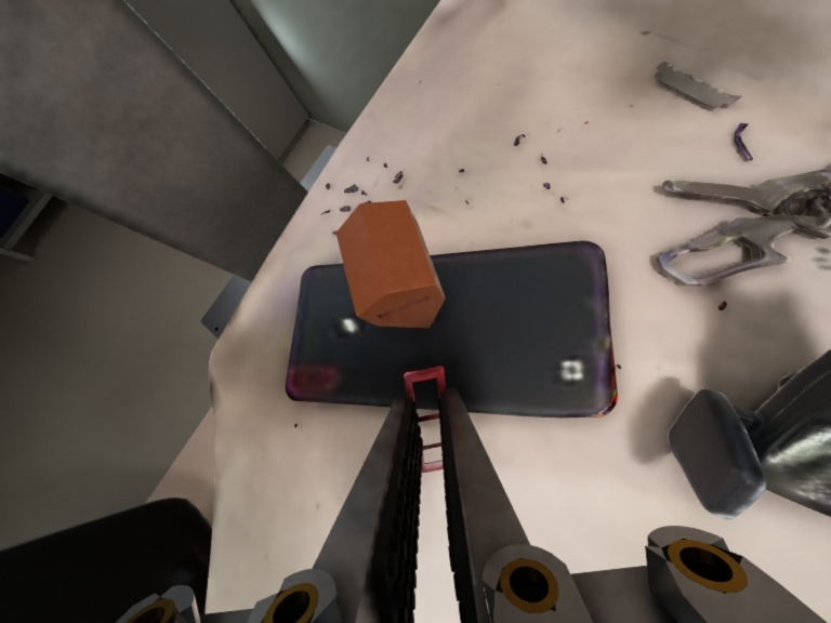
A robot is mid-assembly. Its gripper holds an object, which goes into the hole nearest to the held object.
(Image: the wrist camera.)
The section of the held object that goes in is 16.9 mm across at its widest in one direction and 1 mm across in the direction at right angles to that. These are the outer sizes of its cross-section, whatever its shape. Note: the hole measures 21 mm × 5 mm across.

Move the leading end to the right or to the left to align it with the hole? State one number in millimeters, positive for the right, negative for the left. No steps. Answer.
-0.3

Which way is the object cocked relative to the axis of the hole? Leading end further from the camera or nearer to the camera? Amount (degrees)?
nearer, 13.8°

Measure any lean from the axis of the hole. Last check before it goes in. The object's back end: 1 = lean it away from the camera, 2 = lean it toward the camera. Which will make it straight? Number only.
2

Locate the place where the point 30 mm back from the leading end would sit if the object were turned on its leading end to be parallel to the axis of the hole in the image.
[447, 447]

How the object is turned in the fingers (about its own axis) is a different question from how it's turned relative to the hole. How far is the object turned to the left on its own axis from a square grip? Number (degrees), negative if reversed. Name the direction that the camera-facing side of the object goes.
3.3

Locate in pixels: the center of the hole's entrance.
[403, 307]

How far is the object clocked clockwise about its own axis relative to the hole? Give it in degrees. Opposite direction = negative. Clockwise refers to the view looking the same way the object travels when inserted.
5.9

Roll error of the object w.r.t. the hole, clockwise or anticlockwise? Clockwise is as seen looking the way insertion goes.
clockwise

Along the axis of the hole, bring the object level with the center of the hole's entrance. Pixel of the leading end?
[407, 317]

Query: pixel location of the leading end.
[423, 368]

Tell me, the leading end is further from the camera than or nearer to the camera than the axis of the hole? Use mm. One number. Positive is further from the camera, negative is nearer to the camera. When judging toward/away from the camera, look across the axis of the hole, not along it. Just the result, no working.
12.9

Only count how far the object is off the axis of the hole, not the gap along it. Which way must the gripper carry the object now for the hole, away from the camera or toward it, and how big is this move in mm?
Toward the camera, 12.9 mm.

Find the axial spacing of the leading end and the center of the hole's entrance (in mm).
22.9 mm

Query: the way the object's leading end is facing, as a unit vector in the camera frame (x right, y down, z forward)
[-0.18, -0.98, 0.09]

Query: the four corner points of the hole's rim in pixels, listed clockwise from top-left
[376, 315], [426, 295], [430, 299], [381, 318]

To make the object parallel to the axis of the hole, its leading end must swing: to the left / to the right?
left

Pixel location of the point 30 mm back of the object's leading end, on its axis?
[437, 445]
